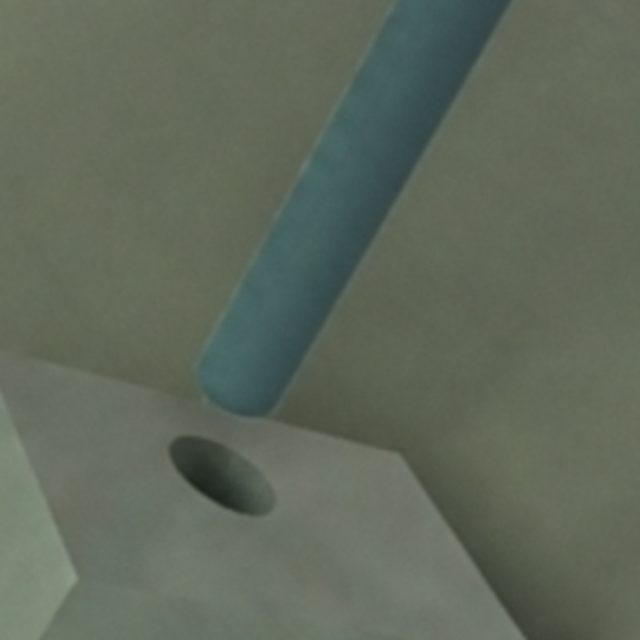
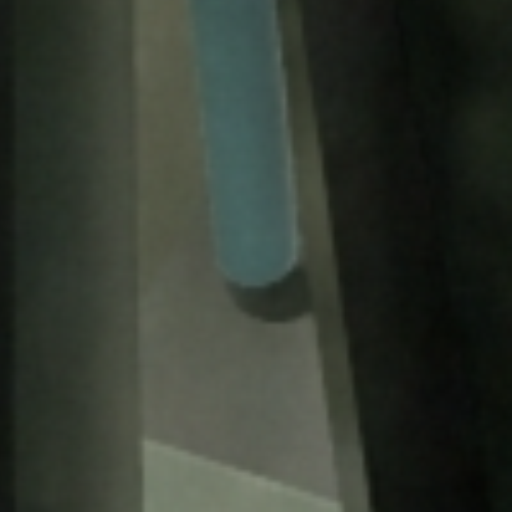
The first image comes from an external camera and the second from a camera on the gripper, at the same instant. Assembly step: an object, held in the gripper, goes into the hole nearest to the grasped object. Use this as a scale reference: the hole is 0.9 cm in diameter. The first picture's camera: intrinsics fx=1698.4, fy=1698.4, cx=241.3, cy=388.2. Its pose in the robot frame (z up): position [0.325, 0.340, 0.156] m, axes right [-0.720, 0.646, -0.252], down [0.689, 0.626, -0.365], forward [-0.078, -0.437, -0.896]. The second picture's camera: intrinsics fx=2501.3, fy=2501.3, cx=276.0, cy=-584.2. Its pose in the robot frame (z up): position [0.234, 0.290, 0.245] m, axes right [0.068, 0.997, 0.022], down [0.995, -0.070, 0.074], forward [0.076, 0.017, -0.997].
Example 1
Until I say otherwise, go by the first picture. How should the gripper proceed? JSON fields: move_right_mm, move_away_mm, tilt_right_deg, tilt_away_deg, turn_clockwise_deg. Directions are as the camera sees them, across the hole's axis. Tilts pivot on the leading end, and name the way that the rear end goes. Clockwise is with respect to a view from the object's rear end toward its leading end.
{"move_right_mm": 2.6, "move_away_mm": 1.3, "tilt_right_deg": 2, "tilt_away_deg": 4, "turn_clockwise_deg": 0}
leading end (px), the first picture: [229, 397]
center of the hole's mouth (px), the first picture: [223, 475]
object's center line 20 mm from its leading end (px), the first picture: [362, 161]
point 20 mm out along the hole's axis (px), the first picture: [364, 253]
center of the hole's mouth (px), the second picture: [278, 275]
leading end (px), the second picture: [256, 256]
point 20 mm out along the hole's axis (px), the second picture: [267, 119]
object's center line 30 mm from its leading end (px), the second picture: [235, 29]
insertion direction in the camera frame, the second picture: [0.05, 0.81, 0.58]
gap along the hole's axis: 6.1 mm
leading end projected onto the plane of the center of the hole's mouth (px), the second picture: [260, 301]
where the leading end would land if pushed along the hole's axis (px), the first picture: [189, 463]

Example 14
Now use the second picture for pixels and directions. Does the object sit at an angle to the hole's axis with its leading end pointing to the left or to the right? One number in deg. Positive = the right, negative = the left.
0
